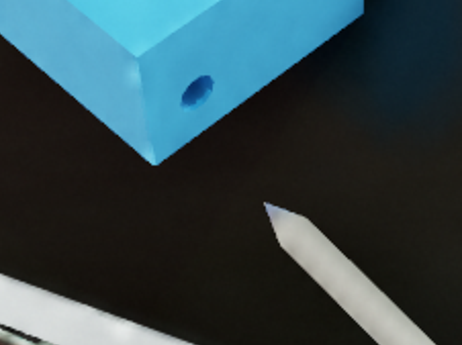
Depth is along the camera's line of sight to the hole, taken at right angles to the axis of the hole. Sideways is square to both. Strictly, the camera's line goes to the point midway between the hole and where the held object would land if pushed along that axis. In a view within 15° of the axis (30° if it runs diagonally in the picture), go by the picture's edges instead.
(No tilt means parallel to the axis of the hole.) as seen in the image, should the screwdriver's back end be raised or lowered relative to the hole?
it should be raised.

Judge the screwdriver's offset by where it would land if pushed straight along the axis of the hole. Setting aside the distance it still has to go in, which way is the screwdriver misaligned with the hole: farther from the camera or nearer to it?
Nearer

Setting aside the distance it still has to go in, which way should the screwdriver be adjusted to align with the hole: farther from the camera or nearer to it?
Farther

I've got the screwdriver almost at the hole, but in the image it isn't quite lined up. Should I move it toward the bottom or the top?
top

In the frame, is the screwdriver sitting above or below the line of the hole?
Below
